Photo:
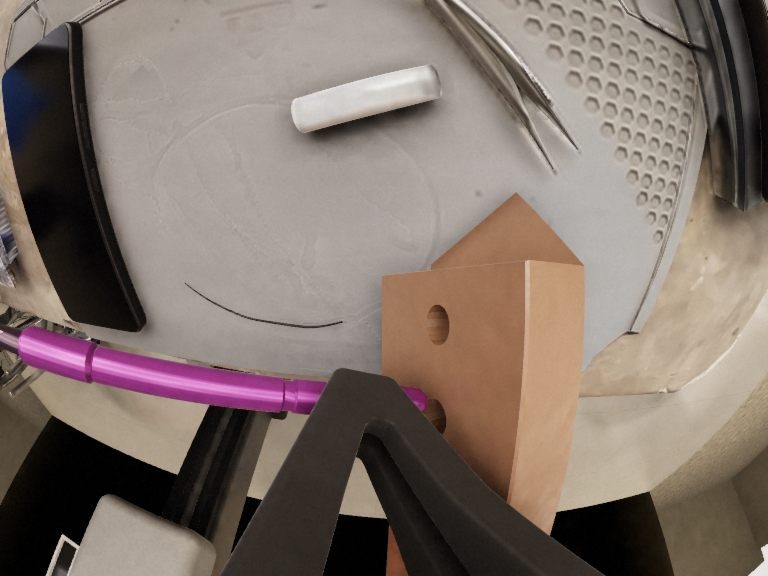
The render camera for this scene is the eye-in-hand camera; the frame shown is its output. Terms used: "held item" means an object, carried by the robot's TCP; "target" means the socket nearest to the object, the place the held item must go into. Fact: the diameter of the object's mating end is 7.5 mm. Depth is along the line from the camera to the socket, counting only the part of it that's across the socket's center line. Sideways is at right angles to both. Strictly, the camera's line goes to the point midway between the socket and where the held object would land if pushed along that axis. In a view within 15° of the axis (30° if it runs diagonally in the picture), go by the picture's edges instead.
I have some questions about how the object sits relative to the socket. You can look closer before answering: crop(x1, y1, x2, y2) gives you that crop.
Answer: crop(340, 340, 480, 480)
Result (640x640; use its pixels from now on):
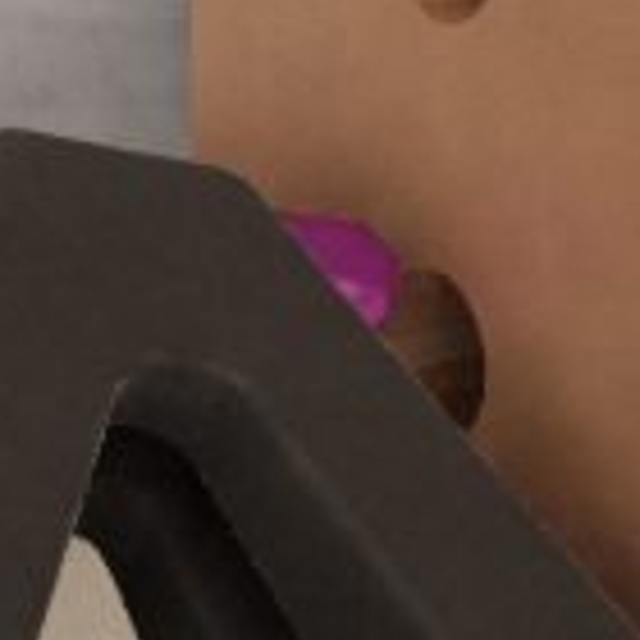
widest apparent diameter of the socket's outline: 173 px
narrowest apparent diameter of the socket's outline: 94 px
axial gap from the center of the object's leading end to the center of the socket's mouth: 2.9 mm
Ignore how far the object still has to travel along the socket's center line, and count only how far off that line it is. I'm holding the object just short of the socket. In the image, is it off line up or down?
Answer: up
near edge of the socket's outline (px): (483,344)
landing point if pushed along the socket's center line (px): (417,274)
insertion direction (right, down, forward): [0.90, 0.01, 0.43]
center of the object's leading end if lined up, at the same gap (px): (389,362)
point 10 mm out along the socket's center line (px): (272,386)
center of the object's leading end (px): (373,282)
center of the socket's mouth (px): (434,352)
